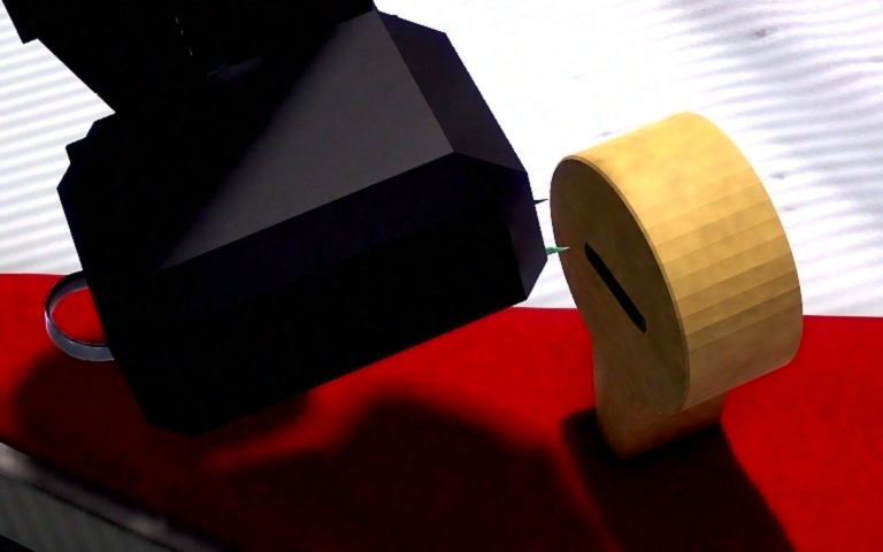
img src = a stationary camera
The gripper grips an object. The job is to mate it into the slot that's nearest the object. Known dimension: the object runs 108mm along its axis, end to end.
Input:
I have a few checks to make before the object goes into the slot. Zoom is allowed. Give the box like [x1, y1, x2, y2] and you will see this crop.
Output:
[430, 100, 750, 420]
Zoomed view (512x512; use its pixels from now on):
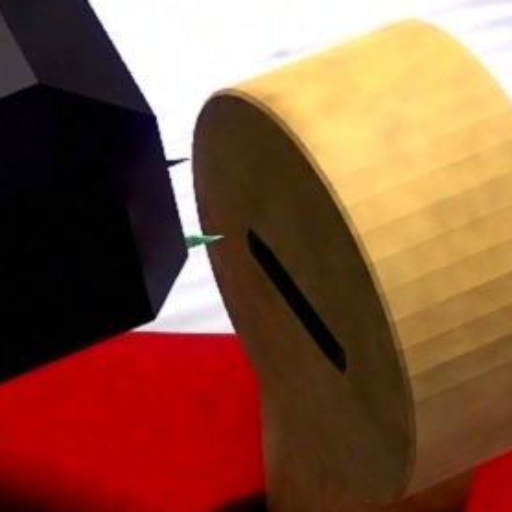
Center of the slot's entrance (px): [295, 299]
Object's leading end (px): [211, 195]
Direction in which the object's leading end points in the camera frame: [0.94, -0.19, 0.29]
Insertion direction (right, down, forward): [0.90, -0.36, 0.26]
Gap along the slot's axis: 0.002 m
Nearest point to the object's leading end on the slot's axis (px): [282, 305]
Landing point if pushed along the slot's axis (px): [224, 190]
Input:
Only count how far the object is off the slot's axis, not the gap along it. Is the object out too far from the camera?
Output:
Yes
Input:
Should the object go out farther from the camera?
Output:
No
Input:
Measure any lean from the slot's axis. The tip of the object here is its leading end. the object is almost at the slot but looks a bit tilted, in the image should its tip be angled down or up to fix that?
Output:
its tip should be angled up.
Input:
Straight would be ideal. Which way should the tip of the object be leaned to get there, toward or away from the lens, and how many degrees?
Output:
Toward the lens, 2°
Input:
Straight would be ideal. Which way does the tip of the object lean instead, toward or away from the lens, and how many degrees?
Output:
Away from the lens, 2°
